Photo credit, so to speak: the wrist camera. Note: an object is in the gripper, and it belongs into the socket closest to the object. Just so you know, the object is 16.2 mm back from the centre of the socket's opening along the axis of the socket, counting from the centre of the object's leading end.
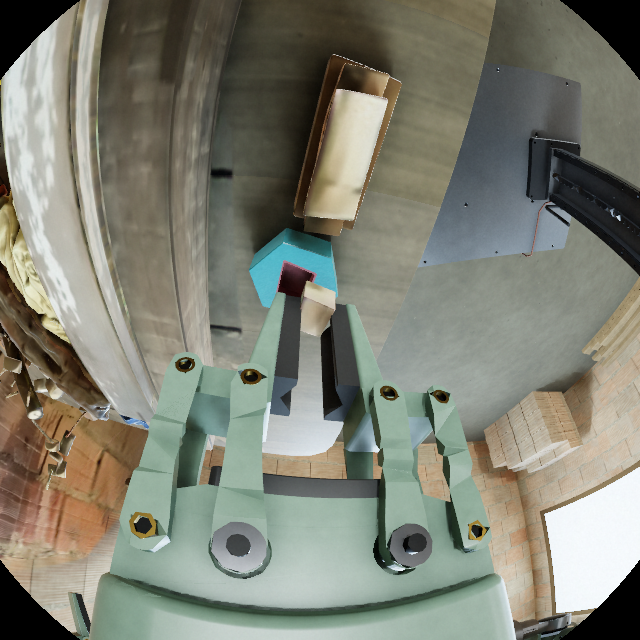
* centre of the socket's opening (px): (294, 283)
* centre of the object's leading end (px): (314, 300)
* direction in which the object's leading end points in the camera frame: [0.01, -0.71, 0.70]
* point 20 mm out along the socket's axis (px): (290, 309)
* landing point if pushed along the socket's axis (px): (315, 280)
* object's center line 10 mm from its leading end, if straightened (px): (313, 315)
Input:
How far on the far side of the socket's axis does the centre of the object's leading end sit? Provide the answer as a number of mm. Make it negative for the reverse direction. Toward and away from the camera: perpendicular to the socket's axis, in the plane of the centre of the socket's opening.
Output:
-3
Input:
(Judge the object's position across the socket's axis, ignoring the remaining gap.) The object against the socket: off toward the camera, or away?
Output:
toward the camera
